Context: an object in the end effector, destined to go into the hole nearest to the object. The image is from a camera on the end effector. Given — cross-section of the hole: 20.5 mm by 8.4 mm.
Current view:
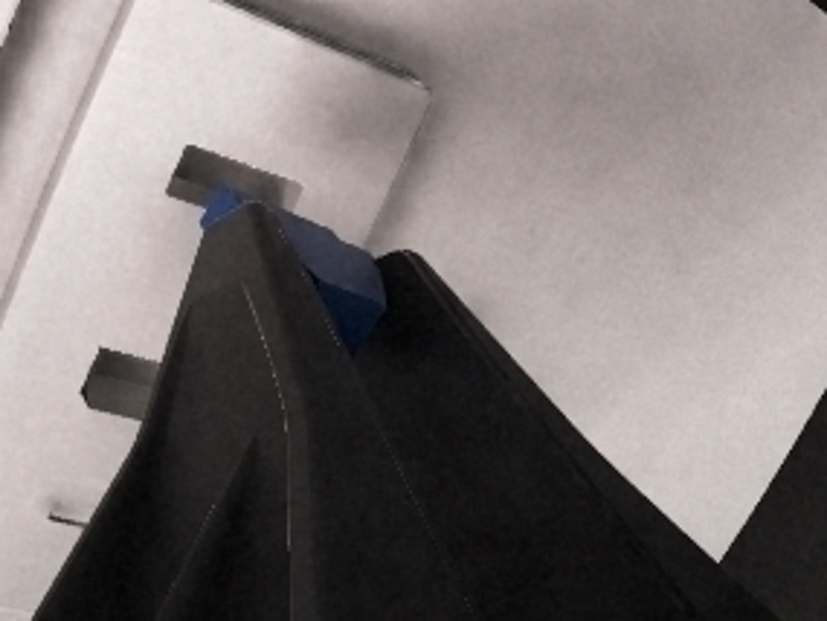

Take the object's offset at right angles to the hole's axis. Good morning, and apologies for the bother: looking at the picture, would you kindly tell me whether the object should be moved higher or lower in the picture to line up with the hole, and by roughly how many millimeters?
Lower, by 2 mm
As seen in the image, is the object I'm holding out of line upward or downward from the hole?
upward
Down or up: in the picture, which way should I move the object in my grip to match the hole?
down
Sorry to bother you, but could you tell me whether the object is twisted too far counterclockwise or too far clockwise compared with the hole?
Clockwise
